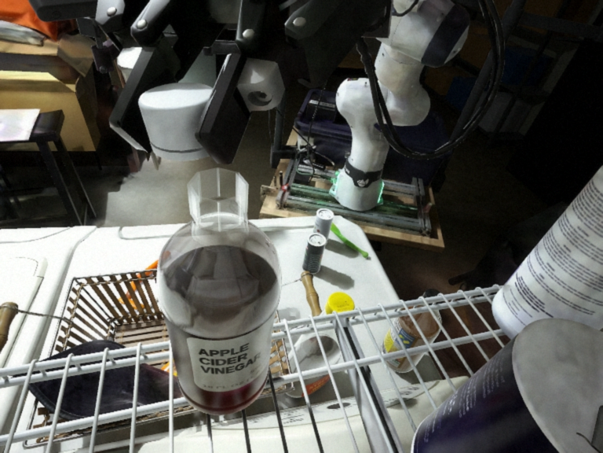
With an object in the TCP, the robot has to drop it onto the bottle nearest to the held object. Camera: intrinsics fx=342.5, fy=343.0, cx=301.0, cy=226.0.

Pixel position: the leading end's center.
x=190, y=142

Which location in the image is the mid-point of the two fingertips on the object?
x=170, y=147

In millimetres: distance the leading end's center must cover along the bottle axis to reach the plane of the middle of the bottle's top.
15.2 mm

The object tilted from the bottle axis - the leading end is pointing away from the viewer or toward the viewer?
Toward

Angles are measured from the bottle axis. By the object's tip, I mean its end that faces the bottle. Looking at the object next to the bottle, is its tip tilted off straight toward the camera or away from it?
Its tip is tilted off toward the camera.

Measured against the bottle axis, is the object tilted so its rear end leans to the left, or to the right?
Left

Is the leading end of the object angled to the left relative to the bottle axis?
No

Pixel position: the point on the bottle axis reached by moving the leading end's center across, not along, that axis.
x=217, y=153

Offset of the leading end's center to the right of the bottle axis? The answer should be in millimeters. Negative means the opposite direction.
-10.6

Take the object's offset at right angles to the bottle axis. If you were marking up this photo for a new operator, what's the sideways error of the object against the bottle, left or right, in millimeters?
Left, 10.6 mm

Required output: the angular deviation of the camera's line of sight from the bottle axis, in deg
55 degrees

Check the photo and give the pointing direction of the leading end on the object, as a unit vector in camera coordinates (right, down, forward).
[-0.01, 0.76, 0.65]

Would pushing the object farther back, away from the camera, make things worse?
Yes

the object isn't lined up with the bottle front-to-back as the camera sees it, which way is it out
back, away from the camera

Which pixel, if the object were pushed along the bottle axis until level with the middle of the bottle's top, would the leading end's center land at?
x=193, y=172
